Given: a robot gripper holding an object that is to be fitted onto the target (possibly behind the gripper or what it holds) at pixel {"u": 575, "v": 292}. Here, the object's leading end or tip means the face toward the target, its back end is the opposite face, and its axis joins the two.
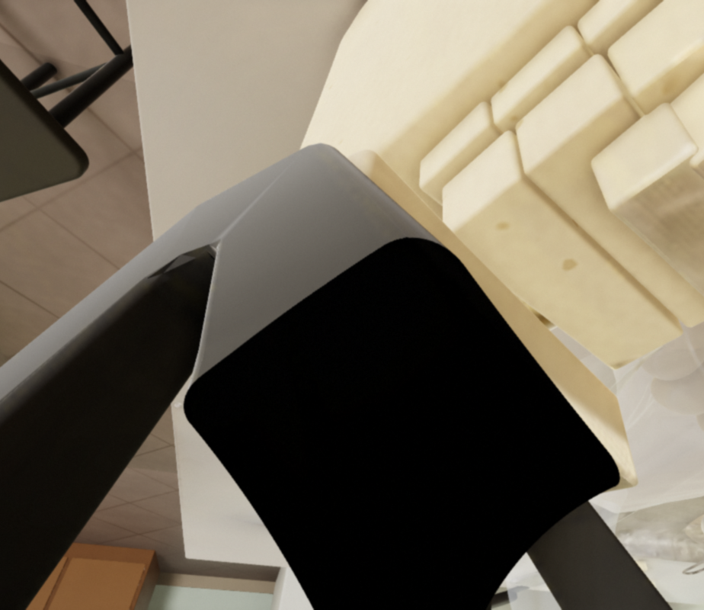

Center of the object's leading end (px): [455, 321]
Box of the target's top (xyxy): [438, 175, 688, 372]
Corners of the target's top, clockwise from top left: [438, 240], [520, 175], [688, 336], [612, 372]
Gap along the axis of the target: 18.9 mm
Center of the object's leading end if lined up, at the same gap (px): [600, 389]
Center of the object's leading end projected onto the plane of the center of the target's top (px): [453, 222]
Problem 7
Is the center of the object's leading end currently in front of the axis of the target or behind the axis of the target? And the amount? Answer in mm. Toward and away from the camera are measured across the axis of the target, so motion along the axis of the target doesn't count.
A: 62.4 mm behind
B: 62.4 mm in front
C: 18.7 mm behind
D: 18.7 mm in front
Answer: D
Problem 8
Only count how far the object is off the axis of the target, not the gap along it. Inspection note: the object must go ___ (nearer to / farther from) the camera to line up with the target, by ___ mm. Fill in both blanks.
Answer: Farther from, 18.7 mm
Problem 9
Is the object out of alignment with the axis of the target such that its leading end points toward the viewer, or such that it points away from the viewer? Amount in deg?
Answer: 1° away
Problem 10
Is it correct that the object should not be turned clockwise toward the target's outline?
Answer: Yes
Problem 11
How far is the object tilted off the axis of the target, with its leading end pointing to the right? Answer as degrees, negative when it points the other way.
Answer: 1
